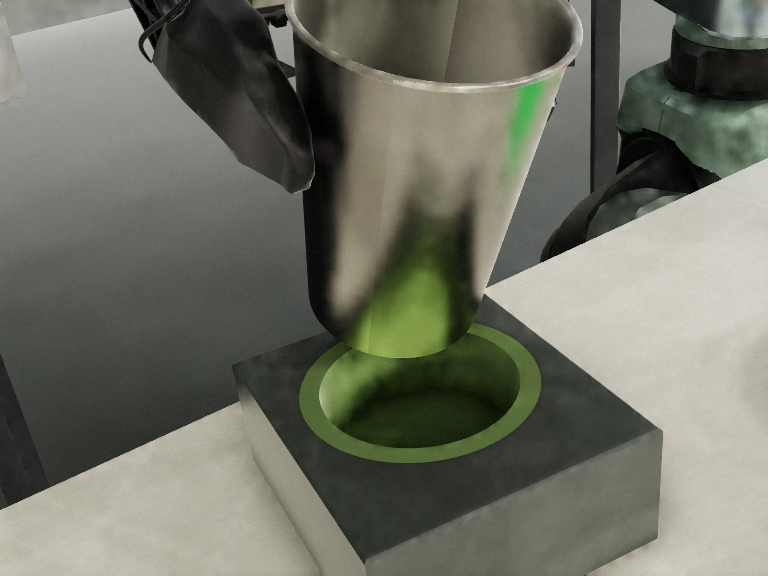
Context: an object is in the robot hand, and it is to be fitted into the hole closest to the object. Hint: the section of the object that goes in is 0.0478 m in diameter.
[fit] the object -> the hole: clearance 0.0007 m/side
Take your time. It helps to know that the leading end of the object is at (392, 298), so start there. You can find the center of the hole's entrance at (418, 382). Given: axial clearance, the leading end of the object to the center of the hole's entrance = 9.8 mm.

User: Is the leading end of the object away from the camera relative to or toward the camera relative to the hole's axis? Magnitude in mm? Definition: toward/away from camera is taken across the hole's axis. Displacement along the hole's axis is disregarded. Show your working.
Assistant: Leading end at (392, 298), hole at (418, 382)
Gap along the axis ≈ 9.8 mm
Pushed straight in, it lands at (396, 329)
Its miss has a component of 55.4 px away from the camera
Scale that way ≈ 2.17 px/mm
Offset = 55.4 / 2.17 = 25.5 mm
Answer: Away, 25.5 mm

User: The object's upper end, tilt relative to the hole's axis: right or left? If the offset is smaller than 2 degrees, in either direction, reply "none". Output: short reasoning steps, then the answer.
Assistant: Leading end at (392, 298)
50 mm back along its center line: (415, 139)
If it were straight, that would be at (371, 117)
The difference has a component of 40.9 px right
At about 4.3 px/mm, that's 40.9 / 4.3 = 9.5 mm
Its upper end leans asin(9.5 / 50) = 11° that way, so its leading end points left
Answer: Right

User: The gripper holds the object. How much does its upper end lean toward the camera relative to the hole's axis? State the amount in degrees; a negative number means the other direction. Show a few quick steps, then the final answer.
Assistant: If it were straight, the object would be seen about 60° from end-on
It's seen about 47° from end-on
Its upper end leans 60 - 47 = 13° toward the camera, so its leading end points away from the camera
Answer: 13
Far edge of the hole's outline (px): (412, 329)
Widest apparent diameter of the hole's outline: 202 px
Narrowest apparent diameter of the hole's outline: 118 px
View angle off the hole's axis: 54 degrees
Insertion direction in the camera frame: [0.11, 0.86, 0.49]
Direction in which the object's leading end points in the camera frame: [-0.10, 0.73, 0.68]
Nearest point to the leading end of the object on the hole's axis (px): (415, 349)
